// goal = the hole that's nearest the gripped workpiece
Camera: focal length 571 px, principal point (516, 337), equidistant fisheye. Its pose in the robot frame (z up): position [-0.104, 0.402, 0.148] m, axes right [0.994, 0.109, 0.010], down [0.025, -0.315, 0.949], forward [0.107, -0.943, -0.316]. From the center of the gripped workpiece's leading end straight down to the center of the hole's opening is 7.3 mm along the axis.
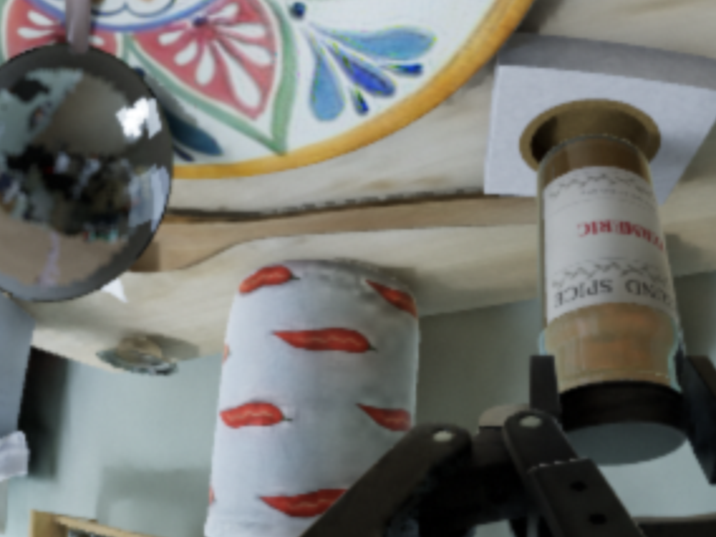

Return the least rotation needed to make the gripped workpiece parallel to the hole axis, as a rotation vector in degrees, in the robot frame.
[11, 2, 0]
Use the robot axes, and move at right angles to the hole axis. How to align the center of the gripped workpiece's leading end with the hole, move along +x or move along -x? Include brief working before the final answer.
Move right ≈ -0.1 mm, along [0.96, 0.27, 0.00]
Move farther from the camera ≈ -9.1 mm, along [0.27, -0.96, 0.00]
x: -0.1 × 0.96 + -9.1 × 0.27 = -2.6 mm
Answer: -x
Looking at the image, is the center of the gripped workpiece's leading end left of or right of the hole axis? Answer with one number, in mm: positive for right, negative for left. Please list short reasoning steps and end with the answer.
Leading end at (593, 173), hole at (590, 145)
Gap along the axis ≈ 7.3 mm
Pushed straight in, it lands at (591, 159)
Its miss has a component of 0.2 px right
Scale that way ≈ 2.5 px/mm
Offset = 0.2 / 2.5 = 0.1 mm
Answer: 0.1
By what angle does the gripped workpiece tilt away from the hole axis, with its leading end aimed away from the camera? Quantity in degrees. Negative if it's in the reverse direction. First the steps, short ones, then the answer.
If it were straight, the gripped workpiece would be seen about 55° from end-on
It's seen about 45° from end-on
Its tail end leans 55 - 45 = 10° closer to the camera, so its leading end points farther from the camera
Answer: 10
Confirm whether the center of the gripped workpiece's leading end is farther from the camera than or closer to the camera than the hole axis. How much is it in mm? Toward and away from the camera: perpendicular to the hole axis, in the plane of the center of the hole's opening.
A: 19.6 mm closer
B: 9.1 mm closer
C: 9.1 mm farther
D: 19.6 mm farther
C
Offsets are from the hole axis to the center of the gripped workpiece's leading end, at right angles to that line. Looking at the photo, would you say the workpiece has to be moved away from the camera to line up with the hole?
No
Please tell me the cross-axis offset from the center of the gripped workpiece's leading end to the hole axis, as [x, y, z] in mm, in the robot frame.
[-2.6, 8.8, 0.0]
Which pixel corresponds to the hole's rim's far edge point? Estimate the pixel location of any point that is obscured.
(593, 178)
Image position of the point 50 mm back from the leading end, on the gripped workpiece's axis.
(603, 274)
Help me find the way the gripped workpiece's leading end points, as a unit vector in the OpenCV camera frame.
[0.01, -0.87, 0.49]
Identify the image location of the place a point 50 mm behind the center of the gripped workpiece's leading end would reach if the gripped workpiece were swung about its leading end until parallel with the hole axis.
(602, 287)
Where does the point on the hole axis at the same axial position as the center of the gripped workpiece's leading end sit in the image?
(591, 160)
